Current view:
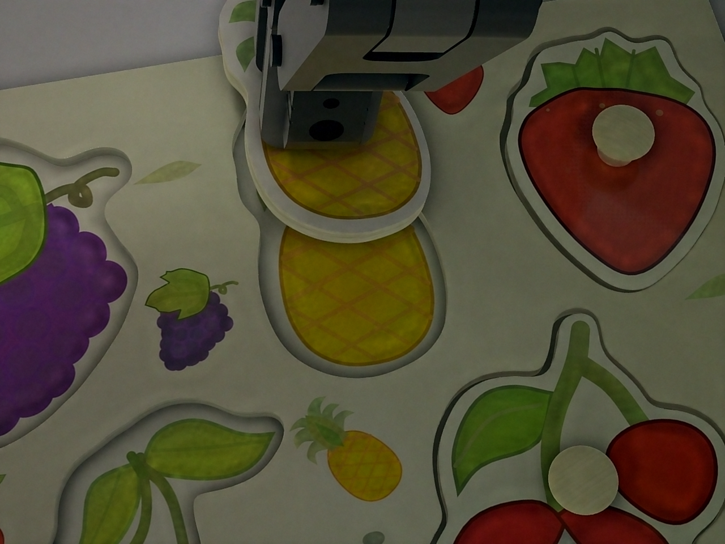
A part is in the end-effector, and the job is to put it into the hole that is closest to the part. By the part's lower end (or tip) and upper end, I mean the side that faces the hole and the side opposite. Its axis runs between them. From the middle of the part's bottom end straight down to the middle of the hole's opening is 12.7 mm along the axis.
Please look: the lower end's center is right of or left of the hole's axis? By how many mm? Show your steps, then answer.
Lower end at [327, 106], hole at [338, 221]
Gap along the axis ≈ 12.7 mm
Pushed straight in, it lands at [326, 136]
Its miss has a component of 14.1 px left
Scale that way ≈ 4.68 px/mm
Offset = 14.1 / 4.68 = 3.0 mm
Answer: 3.0 mm left
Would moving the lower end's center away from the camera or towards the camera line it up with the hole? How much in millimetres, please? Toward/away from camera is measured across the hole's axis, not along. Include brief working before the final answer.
Lower end at [327, 106], hole at [338, 221]
Gap along the axis ≈ 12.7 mm
Pushed straight in, it lands at [326, 136]
Its miss has a component of 84.8 px away from the camera
Scale that way ≈ 4.15 px/mm
Offset = 84.8 / 4.15 = 20.4 mm
Answer: 20.4 mm towards
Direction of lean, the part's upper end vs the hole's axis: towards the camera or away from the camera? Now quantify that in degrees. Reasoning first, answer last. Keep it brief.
If it were straight, the part would be seen about 31° from end-on
It's seen about 40° from end-on
Its upper end leans 40 - 31 = 9° away from the camera, so its lower end points towards the camera
Answer: 9 deg away
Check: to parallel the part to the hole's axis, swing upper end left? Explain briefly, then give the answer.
Lower end at [327, 106]
10 mm back along its center line: [333, 74]
If it were straight, that would be at [327, 79]
The difference has a component of 6.2 px right
At about 5.0 px/mm, that's 6.2 / 5.0 = 1.2 mm
Its upper end leans asin(1.2 / 10) = 7° that way, so its lower end points left
Answer: yes
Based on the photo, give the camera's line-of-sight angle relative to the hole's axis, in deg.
26
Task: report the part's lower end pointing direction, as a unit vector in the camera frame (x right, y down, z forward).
[-0.16, 0.52, 0.84]
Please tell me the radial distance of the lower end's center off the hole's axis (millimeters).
20.7
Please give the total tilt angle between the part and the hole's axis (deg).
11
